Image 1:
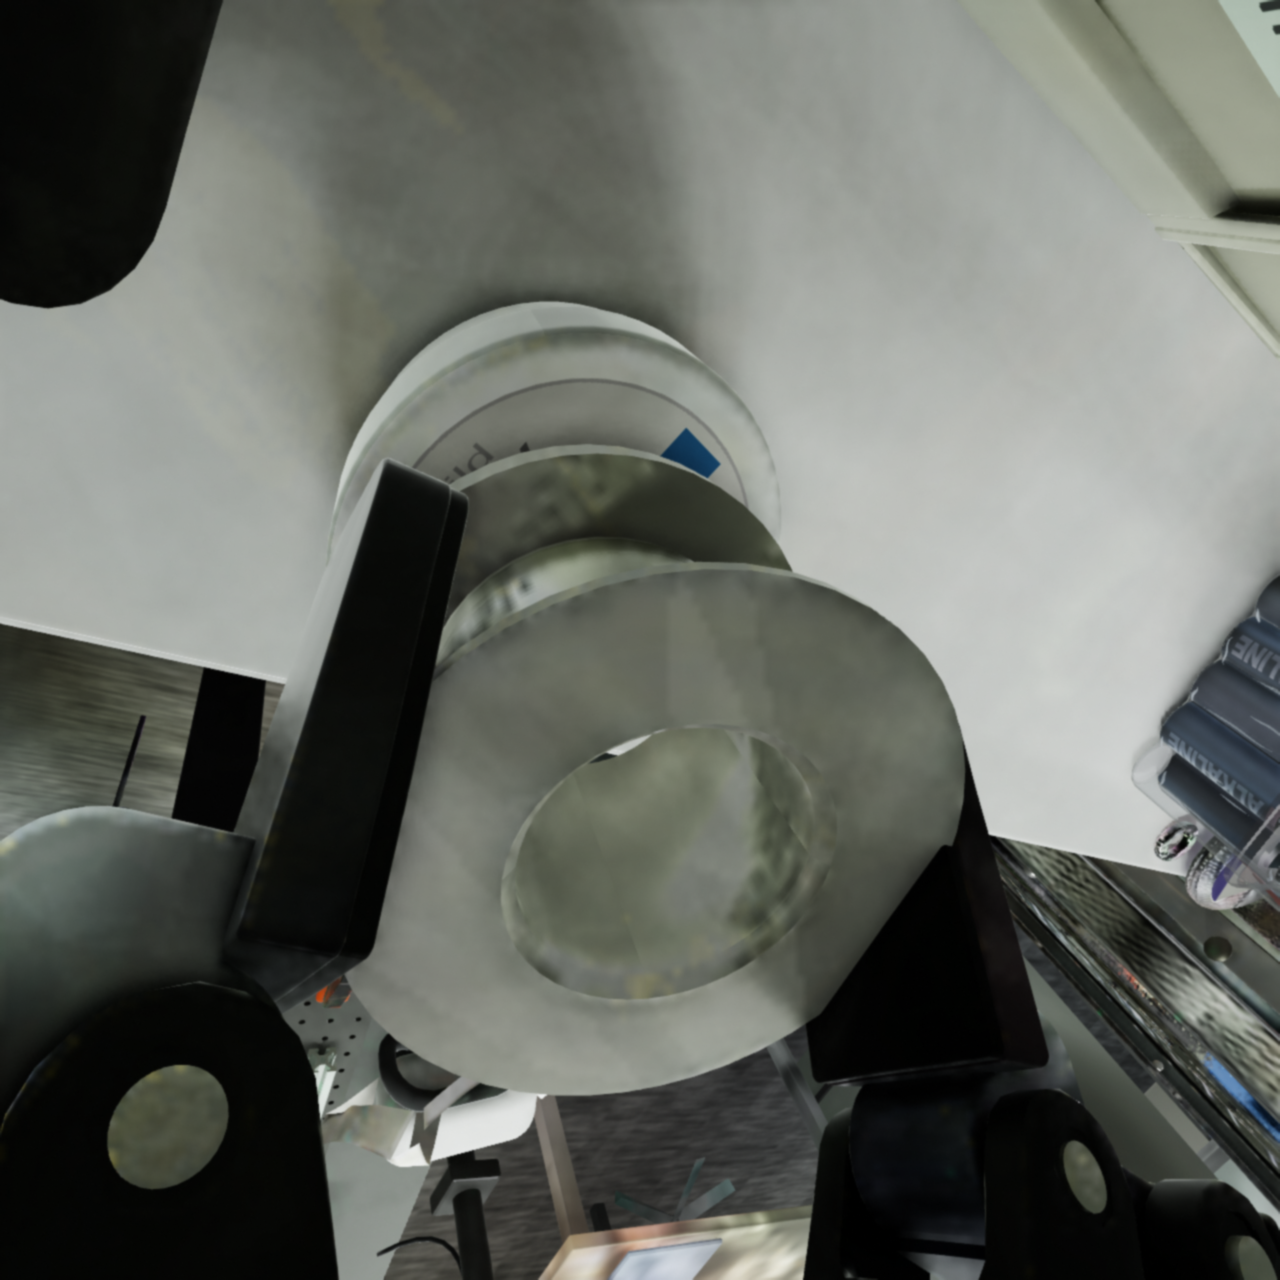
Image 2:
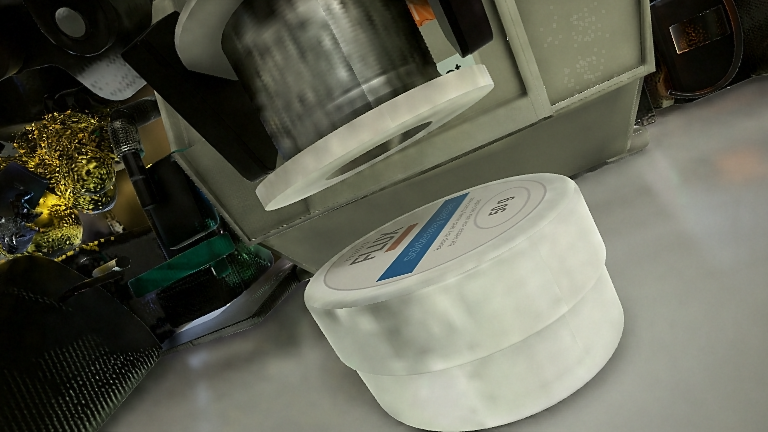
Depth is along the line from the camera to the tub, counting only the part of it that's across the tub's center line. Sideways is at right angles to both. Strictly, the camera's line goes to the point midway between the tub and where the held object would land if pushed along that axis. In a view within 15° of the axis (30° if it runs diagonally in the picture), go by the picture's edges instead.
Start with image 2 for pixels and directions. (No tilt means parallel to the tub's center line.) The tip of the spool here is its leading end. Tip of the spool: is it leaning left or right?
Right.
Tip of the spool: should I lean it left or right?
Left.
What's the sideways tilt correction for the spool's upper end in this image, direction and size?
Right, 4°
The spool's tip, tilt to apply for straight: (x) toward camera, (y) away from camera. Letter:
y
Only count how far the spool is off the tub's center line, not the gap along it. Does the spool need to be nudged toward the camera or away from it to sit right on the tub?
Away from it
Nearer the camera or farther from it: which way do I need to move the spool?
Farther from it.
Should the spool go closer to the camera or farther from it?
Farther
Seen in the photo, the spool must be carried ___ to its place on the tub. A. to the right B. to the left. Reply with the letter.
A
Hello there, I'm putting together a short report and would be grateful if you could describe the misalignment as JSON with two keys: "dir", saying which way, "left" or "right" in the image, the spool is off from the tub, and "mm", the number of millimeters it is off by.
{"dir": "left", "mm": 3.4}
